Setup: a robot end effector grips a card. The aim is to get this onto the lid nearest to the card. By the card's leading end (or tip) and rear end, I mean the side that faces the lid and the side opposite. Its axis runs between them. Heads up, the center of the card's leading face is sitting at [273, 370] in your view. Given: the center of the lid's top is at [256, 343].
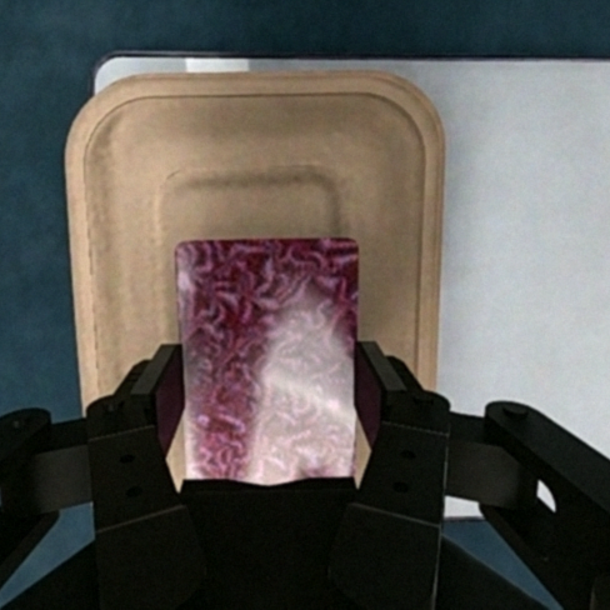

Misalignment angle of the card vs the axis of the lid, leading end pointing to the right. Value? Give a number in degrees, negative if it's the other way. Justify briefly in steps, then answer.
Leading end at [273, 370]
10 mm back along its center line: [274, 384]
If it were straight, that would be at [274, 383]
The difference has a component of 0.0 px to the left
At about 3.25 px/mm, that's 0.0 / 3.25 = 0.0 mm
Its rear end leans asin(0.0 / 10) = 0° that way
=> 0
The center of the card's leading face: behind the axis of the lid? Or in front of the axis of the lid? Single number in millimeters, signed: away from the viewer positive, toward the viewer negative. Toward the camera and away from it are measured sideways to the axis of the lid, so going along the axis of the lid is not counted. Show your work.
Leading end at [273, 370], lid at [256, 343]
Gap along the axis ≈ 23.4 mm
Pushed straight on, it lands at [272, 346]
Its miss has a component of 2.1 px away from the viewer
Scale that way ≈ 2.54 px/mm
Offset = 2.1 / 2.54 = 0.8 mm
=> 0.8
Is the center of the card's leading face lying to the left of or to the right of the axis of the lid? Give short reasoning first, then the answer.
Leading end at [273, 370], lid at [256, 343]
Gap along the axis ≈ 23.4 mm
Pushed straight on, it lands at [272, 346]
Its miss has a component of 16.3 px to the right
Scale that way ≈ 2.64 px/mm
Offset = 16.3 / 2.64 = 6.2 mm
=> Right
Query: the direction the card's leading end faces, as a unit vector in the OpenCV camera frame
[-0.01, -0.18, 0.98]
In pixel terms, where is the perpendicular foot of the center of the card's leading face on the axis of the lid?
[254, 368]
